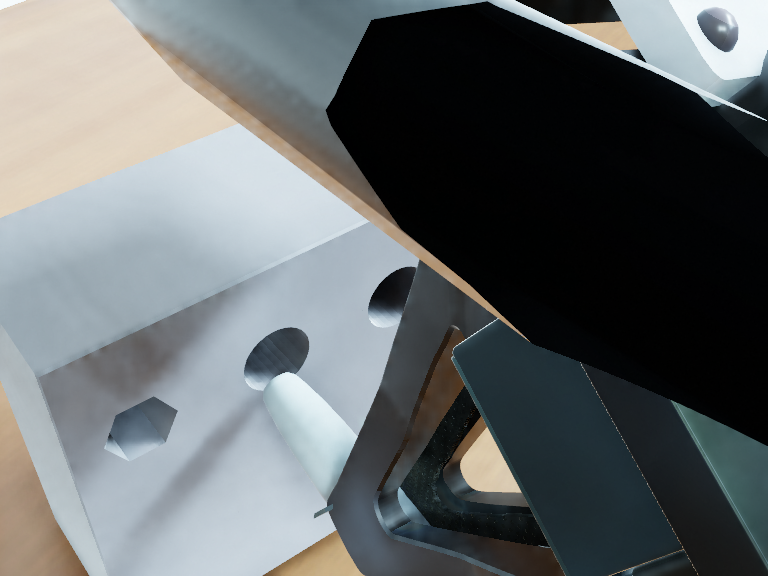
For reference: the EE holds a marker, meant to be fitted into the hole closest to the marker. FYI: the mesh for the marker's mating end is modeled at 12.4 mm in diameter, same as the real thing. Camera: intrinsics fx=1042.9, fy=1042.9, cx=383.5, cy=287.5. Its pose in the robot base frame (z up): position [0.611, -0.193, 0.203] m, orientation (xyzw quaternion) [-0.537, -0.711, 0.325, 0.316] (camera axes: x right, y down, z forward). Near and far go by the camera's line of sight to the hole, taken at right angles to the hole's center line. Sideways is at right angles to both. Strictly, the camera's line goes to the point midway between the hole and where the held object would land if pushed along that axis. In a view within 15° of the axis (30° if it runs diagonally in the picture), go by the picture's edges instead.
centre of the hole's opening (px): (277, 359)
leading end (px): (275, 382)
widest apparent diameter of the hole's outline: 77 px
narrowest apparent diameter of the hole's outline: 48 px
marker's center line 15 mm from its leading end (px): (320, 440)
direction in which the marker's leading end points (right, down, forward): [-0.61, -0.70, 0.38]
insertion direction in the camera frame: [-0.59, -0.52, 0.61]
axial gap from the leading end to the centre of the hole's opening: 2.8 mm
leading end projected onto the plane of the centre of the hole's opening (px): (268, 373)

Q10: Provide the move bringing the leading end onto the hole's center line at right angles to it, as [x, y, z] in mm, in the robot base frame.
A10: [-1.5, 1.3, 2.9]

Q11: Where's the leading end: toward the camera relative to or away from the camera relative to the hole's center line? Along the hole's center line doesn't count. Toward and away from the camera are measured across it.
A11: away

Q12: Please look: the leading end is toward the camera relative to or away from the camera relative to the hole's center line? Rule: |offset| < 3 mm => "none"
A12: none

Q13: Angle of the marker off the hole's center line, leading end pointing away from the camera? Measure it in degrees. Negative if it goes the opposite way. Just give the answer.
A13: -16

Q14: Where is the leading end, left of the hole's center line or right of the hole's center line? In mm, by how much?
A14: 3.2 mm left
